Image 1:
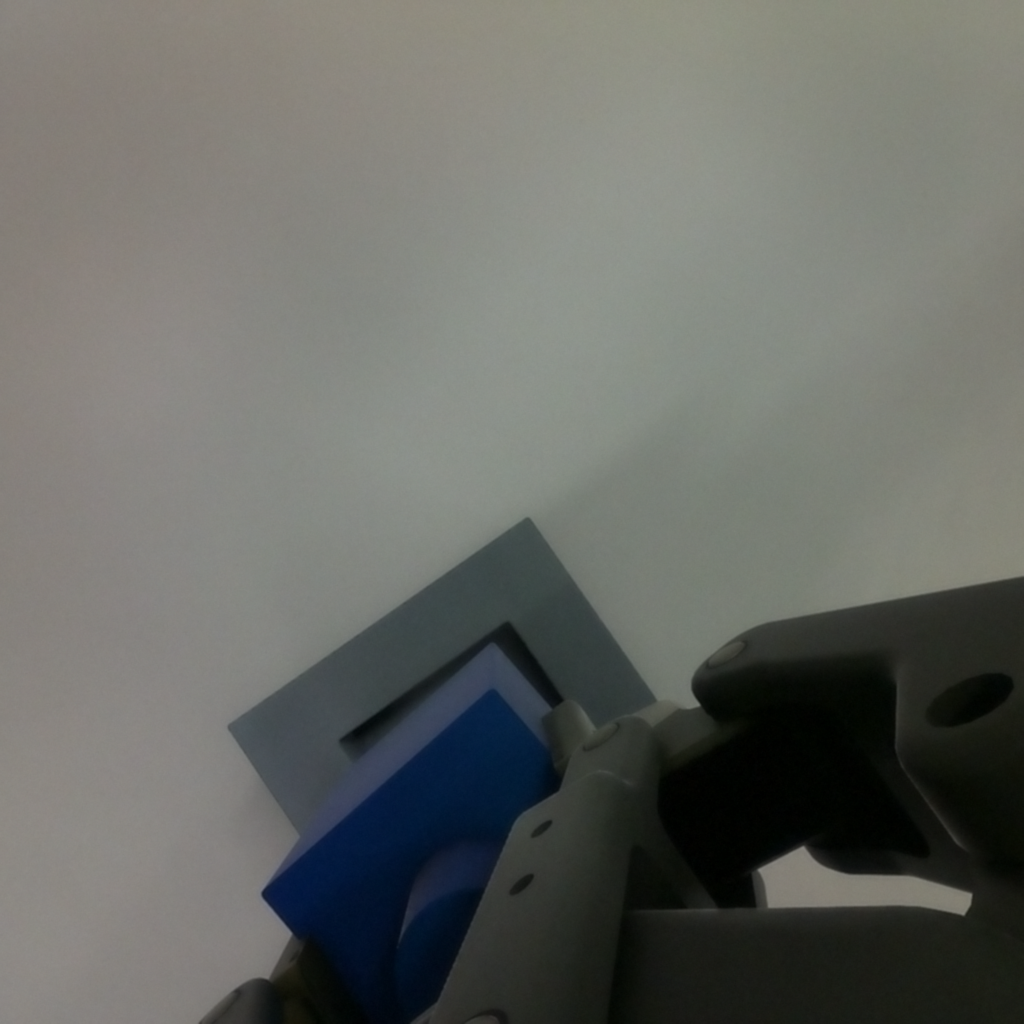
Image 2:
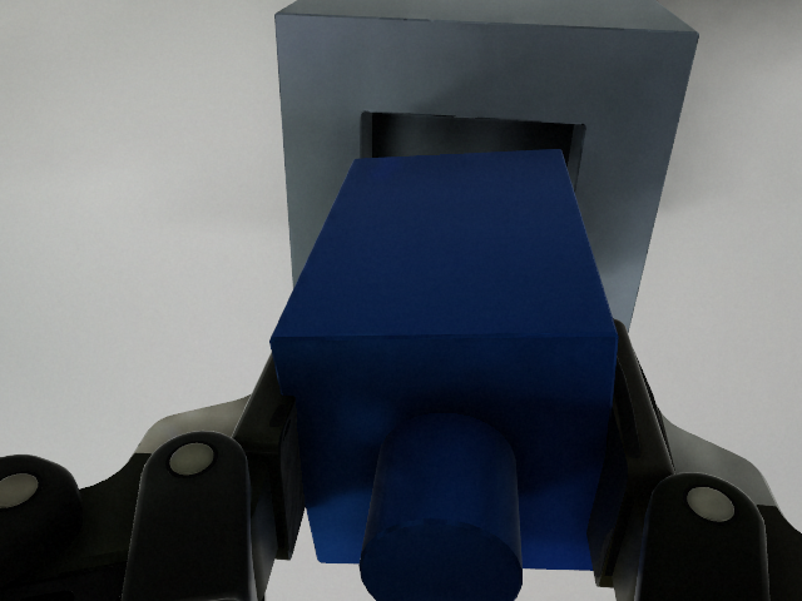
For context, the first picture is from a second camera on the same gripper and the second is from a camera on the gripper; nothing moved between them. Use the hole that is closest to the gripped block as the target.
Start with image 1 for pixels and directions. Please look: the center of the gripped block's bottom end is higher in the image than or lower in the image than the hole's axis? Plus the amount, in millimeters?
Higher, 0.2 mm
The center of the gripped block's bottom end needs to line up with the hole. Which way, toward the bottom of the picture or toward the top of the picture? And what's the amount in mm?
Down, 0.2 mm
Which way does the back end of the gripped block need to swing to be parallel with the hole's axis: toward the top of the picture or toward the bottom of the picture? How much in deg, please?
Up, 1 deg
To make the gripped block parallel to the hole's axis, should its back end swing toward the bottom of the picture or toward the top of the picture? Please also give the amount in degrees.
Up, 1 deg
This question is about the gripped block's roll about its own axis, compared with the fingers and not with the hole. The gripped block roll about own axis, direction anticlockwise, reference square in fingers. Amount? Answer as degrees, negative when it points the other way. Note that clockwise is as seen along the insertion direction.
6
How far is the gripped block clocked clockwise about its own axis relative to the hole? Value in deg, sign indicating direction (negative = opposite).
-6
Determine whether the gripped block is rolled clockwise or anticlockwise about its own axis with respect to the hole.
Anticlockwise
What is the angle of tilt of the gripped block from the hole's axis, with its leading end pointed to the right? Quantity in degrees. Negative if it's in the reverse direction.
1
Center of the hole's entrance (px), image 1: (482, 766)
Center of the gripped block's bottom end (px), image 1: (483, 779)
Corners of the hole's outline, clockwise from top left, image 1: (336, 740), (508, 619), (628, 791), (456, 917)
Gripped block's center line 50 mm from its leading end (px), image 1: (480, 858)
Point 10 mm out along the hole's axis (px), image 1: (482, 775)
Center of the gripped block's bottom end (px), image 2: (459, 246)
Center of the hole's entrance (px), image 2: (463, 220)
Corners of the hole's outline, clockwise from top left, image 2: (360, 111), (585, 123), (554, 316), (361, 300)
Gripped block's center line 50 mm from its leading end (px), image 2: (451, 380)
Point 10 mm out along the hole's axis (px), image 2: (461, 238)
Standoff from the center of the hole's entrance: 14.4 mm
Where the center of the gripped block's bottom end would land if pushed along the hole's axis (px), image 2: (462, 220)
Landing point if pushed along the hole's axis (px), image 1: (483, 765)
